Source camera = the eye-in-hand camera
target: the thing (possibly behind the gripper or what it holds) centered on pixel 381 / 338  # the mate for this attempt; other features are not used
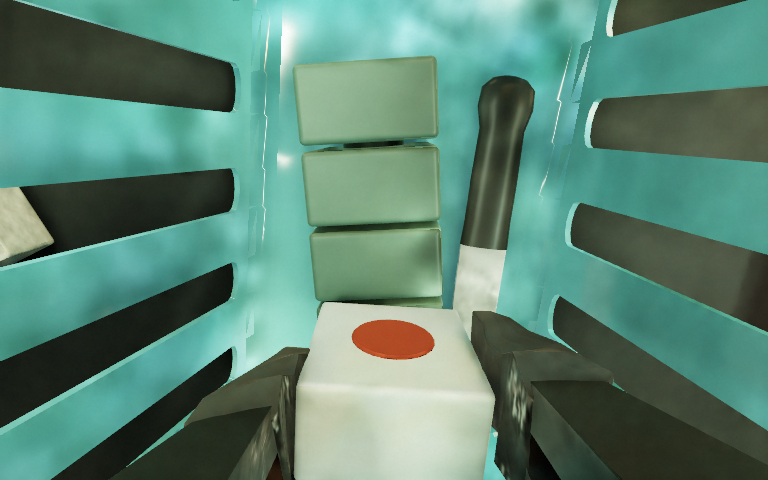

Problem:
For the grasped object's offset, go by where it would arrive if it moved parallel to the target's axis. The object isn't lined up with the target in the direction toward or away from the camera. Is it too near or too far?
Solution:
Too near
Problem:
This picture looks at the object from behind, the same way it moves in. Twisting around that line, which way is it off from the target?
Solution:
Clockwise.
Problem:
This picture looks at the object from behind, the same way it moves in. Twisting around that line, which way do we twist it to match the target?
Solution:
Counterclockwise.
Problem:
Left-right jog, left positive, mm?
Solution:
1.8 mm
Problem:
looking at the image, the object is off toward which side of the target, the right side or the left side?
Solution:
the right side
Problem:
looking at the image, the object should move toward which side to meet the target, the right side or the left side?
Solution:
the left side
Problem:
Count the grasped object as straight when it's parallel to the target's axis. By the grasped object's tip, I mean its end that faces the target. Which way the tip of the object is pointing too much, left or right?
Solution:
It points too much to the left.
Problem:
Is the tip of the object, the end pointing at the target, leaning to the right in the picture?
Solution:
No
